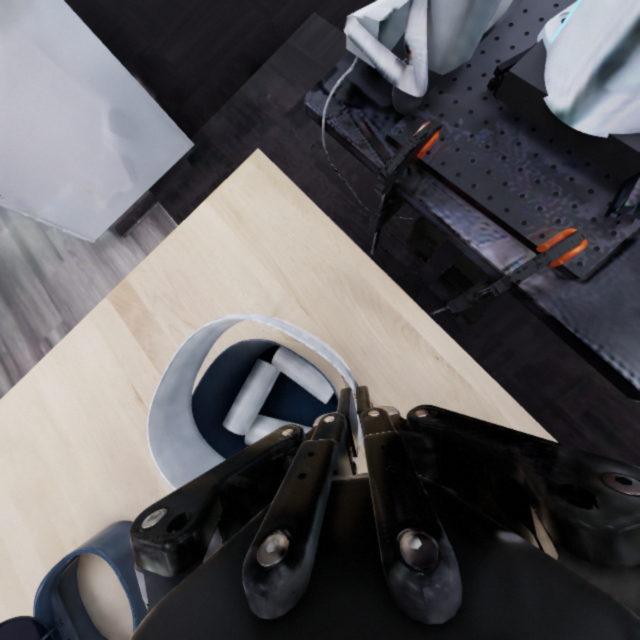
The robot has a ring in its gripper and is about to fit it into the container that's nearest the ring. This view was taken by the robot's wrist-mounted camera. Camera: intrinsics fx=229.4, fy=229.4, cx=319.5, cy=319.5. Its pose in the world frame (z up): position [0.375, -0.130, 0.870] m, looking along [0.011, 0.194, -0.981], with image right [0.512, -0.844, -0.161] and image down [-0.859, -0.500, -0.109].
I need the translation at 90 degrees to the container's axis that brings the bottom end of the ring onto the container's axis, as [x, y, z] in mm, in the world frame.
[-25.7, 1.9, 0.0]

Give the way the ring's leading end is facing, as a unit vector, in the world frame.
[0.12, 0.13, -0.98]

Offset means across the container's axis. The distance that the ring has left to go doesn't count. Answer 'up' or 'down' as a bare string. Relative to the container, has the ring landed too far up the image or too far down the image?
up

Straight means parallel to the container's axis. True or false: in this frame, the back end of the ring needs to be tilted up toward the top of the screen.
True

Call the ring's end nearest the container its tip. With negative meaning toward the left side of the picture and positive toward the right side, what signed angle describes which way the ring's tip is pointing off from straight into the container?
-3°

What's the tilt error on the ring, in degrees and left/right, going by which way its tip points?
3° left

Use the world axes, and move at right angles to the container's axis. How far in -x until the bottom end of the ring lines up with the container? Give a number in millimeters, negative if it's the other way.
25.7
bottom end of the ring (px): (270, 401)
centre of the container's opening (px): (259, 422)
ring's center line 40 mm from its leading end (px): (249, 428)
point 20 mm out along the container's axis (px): (248, 430)
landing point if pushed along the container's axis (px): (276, 397)
